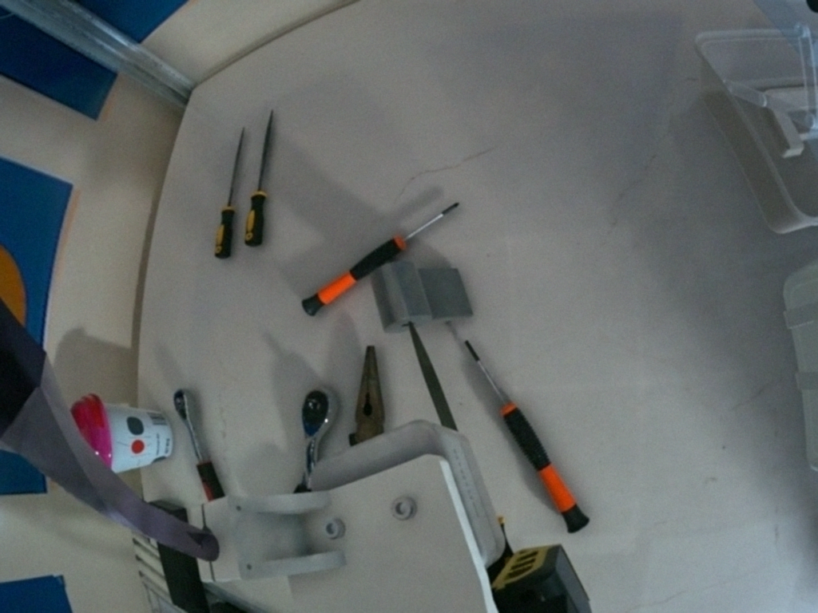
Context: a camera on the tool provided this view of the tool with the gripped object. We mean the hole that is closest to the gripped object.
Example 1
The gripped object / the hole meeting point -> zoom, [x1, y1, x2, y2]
[360, 280, 460, 380]
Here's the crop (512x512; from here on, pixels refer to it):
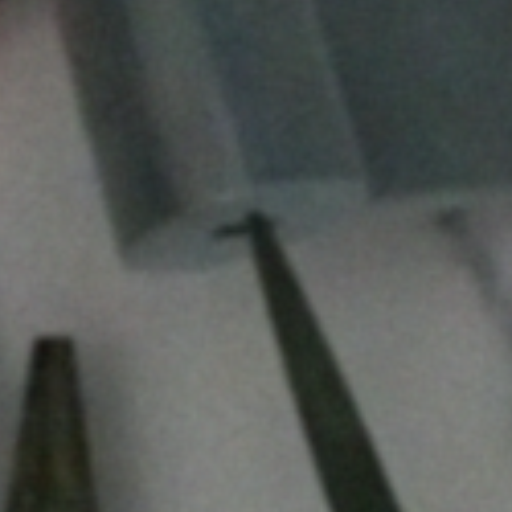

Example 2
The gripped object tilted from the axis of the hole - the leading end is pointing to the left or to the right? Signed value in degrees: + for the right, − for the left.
-4

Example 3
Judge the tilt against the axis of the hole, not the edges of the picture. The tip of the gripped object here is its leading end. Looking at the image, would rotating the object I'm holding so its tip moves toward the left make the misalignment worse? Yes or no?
Yes

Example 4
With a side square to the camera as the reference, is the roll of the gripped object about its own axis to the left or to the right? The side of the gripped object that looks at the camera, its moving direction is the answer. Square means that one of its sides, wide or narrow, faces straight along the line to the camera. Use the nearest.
right

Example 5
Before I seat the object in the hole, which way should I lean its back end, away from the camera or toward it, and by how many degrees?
Away from the camera, by 9 degrees.

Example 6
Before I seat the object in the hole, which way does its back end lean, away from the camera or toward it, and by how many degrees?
Toward the camera, by 9 degrees.

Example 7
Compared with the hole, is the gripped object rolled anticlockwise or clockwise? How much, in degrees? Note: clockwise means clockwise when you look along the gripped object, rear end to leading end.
Hard to tell from this view: somewhere between 6° clockwise and 28° anticlockwise. I'd look again from closer, or from another side.

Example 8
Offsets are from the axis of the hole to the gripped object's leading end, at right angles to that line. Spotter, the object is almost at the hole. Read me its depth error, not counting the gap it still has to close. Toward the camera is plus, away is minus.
+15 mm
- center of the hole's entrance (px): (245, 229)
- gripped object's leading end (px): (252, 212)
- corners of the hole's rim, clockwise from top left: (202, 240), (221, 225), (288, 217), (268, 232)
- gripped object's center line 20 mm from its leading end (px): (313, 375)
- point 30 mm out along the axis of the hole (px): (317, 474)
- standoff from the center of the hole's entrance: 2 mm
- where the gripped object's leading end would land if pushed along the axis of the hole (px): (246, 193)
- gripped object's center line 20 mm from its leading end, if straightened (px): (303, 386)
